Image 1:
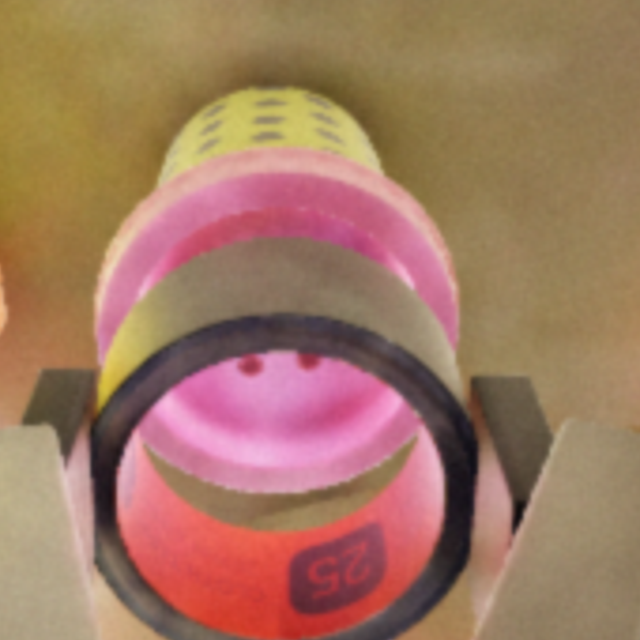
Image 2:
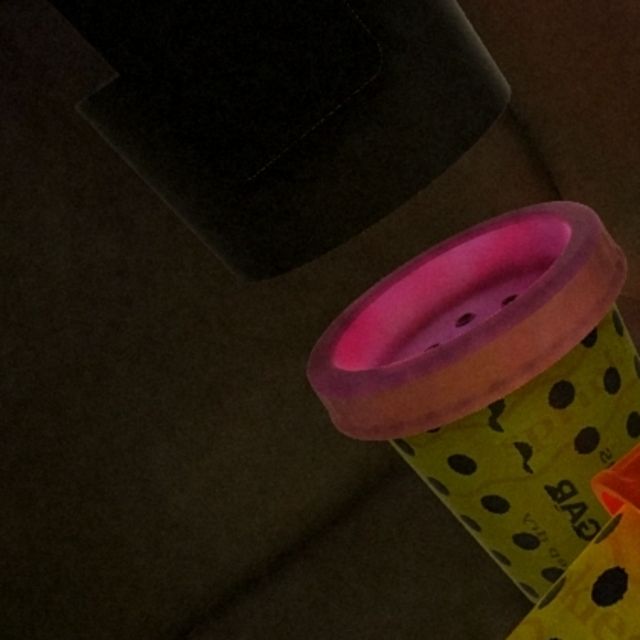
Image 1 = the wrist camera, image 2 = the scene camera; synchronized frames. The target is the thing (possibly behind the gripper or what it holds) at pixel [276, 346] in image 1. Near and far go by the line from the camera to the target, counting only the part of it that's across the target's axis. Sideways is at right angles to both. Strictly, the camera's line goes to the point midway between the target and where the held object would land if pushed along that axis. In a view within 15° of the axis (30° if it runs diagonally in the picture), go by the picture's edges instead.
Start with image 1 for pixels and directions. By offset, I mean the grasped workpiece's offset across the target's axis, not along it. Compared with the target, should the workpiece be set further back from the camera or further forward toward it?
Further back

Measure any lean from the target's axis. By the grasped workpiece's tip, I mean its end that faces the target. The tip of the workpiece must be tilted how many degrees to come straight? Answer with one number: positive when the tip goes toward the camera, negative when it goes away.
+5.3°

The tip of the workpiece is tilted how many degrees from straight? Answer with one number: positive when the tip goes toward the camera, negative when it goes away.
-5.3°

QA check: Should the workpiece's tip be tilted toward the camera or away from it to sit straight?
The tip should be tilted 5.3° toward the camera.
